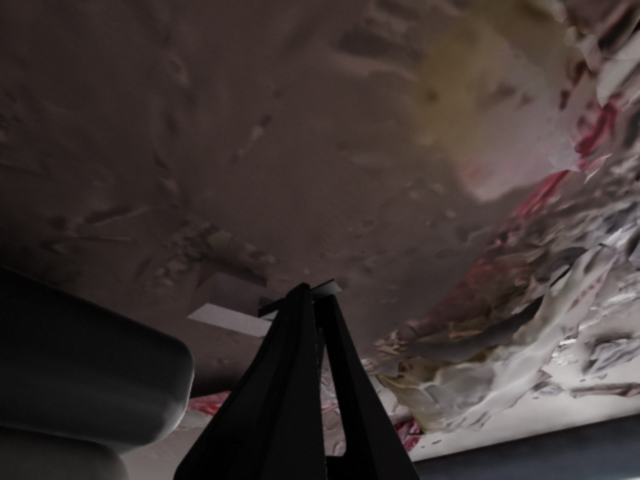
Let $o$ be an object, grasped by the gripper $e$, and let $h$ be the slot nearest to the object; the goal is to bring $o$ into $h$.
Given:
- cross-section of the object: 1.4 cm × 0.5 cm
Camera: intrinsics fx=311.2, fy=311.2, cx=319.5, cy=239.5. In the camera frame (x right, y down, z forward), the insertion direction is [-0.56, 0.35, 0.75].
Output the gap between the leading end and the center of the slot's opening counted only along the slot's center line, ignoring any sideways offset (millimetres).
6.4

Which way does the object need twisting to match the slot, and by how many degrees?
Clockwise, 13°

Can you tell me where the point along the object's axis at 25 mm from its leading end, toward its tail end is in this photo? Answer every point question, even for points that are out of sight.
[290, 305]

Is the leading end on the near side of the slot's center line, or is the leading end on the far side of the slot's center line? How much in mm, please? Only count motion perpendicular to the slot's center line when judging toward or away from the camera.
6.5 mm to the near side

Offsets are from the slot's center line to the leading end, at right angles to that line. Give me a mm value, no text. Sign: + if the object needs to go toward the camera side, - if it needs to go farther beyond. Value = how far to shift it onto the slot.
-6.5

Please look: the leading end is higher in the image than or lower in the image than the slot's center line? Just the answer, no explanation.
lower

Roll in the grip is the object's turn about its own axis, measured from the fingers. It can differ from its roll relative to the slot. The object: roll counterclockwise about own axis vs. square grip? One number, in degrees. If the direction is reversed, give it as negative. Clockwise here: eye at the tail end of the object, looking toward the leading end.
+14

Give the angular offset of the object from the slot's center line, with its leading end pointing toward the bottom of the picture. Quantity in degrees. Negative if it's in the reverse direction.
+1

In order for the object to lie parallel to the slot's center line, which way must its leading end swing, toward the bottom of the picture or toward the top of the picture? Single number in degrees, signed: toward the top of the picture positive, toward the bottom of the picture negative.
+1

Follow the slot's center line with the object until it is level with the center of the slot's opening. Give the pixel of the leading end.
[264, 316]

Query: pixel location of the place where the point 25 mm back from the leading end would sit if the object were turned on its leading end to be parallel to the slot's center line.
[291, 306]

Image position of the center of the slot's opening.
[270, 304]

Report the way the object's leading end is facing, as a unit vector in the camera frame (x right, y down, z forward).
[-0.55, 0.36, 0.76]

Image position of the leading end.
[269, 314]
